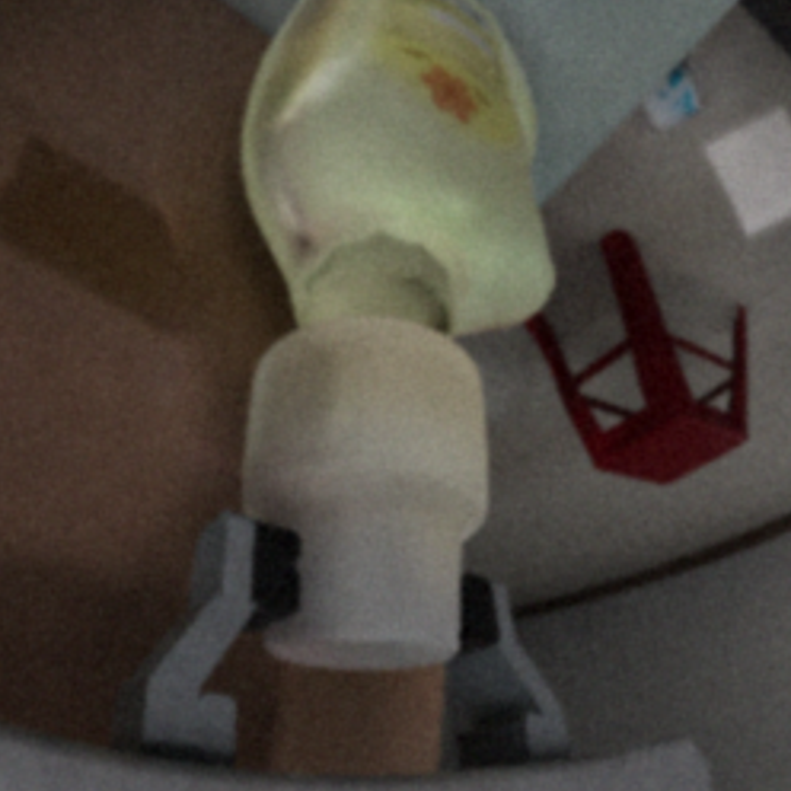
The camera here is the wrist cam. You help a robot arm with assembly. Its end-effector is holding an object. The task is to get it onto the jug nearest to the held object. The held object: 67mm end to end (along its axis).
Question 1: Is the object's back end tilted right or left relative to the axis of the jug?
Right

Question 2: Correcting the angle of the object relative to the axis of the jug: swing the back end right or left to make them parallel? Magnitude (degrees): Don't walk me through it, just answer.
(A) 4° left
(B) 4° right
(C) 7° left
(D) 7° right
A

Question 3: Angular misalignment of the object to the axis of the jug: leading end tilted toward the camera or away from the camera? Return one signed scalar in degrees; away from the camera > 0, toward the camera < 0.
4

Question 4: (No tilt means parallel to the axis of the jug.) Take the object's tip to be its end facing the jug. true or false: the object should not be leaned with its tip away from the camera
true

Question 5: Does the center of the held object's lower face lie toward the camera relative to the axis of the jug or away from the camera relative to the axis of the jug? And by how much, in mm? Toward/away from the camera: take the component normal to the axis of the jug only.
Toward, 18.8 mm

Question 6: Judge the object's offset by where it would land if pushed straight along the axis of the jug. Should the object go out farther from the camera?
Yes
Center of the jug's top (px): [374, 322]
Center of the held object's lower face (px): [367, 390]
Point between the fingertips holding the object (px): [362, 557]
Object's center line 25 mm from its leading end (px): [365, 476]
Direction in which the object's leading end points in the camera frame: [0.02, -0.73, 0.68]
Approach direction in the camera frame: [0.09, -0.77, 0.63]
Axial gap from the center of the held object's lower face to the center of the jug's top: 37.7 mm
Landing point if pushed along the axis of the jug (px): [378, 282]
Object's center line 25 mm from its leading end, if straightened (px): [358, 479]
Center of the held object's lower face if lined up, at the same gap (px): [364, 425]
